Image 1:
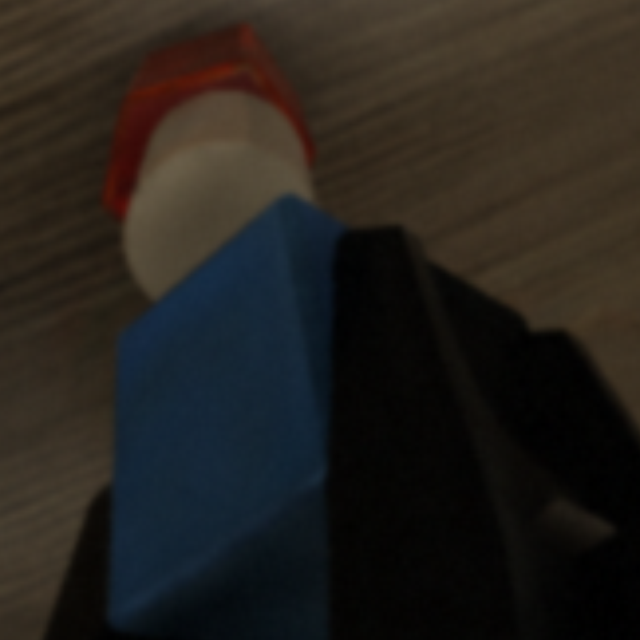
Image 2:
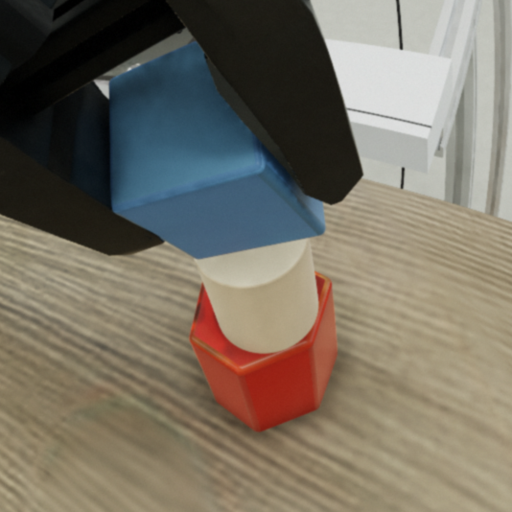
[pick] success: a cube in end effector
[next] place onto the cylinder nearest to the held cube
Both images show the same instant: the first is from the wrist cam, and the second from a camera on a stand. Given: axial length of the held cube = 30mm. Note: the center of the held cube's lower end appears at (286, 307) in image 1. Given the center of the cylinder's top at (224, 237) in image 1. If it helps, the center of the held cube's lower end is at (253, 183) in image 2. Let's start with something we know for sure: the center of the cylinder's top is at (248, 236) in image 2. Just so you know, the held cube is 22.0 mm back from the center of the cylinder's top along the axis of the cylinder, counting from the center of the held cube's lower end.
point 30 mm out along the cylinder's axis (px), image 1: (221, 355)
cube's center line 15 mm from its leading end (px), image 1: (307, 427)
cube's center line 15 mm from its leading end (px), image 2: (218, 152)
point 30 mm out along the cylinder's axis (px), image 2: (218, 140)
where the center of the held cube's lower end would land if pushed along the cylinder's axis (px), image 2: (271, 252)
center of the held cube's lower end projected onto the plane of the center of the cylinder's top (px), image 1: (276, 229)
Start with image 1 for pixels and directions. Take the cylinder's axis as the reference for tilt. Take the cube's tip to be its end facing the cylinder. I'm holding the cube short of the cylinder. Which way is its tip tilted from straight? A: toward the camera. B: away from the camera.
A
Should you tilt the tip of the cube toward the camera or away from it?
away
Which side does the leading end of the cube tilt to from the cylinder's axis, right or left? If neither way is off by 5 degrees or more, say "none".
none
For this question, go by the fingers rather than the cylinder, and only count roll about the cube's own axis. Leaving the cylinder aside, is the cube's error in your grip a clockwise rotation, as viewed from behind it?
Yes
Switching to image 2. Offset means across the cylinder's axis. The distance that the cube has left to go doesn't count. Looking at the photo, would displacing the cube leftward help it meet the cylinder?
Yes
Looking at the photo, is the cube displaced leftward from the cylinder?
No
